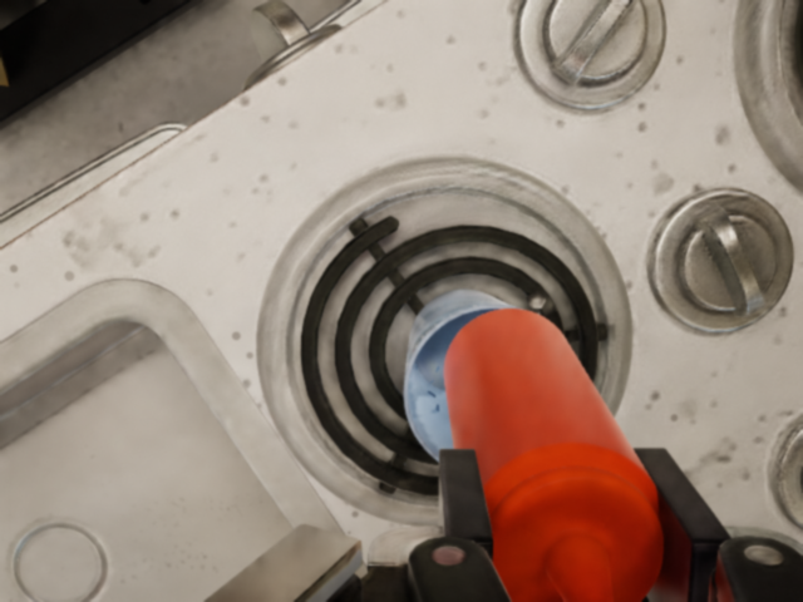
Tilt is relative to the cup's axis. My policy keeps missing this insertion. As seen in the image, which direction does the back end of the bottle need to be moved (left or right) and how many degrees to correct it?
Right, 3 degrees
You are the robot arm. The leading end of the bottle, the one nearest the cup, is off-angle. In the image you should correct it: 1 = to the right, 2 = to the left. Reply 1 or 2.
2
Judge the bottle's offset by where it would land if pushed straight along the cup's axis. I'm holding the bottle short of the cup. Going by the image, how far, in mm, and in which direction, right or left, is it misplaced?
2 mm, right
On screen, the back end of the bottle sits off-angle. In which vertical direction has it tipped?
Down
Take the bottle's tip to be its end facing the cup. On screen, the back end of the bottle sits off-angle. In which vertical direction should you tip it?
Up
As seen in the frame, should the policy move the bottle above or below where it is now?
Below
